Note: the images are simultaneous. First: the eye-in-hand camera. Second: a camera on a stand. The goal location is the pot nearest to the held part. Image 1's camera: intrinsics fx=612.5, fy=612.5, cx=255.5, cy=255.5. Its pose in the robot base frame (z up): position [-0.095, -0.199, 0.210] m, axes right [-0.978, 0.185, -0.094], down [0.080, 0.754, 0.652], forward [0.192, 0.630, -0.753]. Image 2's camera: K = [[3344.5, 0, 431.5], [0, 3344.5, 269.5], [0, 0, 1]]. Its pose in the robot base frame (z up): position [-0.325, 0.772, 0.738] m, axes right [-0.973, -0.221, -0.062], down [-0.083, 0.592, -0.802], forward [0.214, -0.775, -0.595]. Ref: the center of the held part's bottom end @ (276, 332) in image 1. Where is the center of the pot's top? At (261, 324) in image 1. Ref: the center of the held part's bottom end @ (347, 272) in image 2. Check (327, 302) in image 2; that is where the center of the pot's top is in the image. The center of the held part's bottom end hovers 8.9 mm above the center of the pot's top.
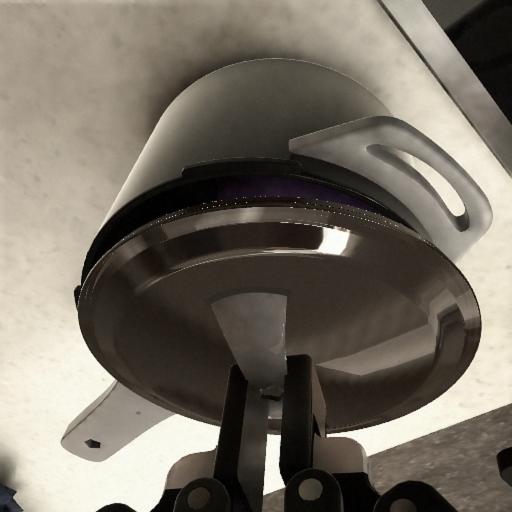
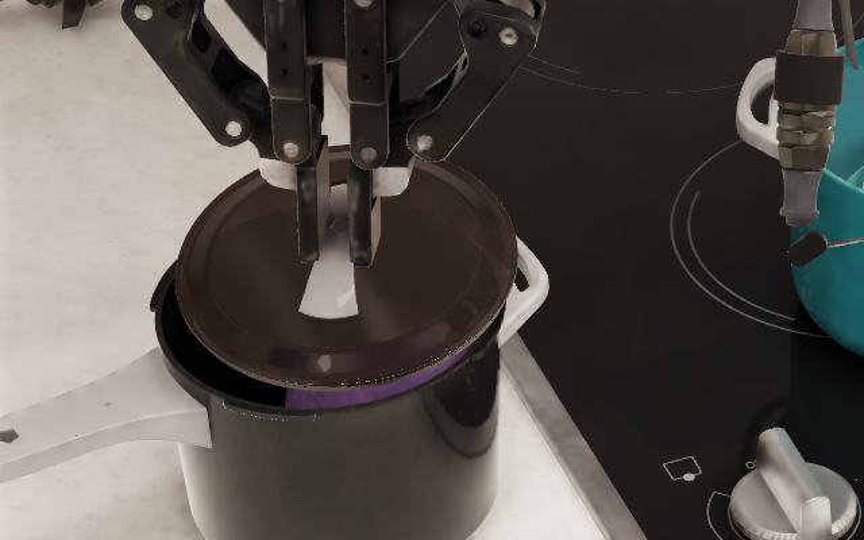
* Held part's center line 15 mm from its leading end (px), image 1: (274, 377)
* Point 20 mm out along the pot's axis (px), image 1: (255, 376)
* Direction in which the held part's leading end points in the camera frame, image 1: [0.06, -0.74, 0.67]
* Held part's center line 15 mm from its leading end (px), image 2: (342, 239)
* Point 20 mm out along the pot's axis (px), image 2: (322, 253)
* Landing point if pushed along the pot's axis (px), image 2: (349, 293)
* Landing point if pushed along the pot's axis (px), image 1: (278, 310)

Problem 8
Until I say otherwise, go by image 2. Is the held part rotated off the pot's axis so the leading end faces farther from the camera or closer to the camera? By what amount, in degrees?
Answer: 7.3 degrees farther

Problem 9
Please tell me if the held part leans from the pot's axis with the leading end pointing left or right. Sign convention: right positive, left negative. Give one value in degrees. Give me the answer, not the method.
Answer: +1.9

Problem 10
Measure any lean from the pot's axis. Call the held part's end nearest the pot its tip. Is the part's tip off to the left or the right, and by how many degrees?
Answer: The right, 1.9°

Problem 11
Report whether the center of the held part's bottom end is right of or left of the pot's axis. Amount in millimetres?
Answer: 8 mm right

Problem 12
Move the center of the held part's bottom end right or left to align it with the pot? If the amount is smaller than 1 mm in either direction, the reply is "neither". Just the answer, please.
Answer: Left

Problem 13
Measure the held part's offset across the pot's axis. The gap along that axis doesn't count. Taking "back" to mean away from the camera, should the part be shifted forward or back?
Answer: forward

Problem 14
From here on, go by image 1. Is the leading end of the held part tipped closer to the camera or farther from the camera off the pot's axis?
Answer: Closer
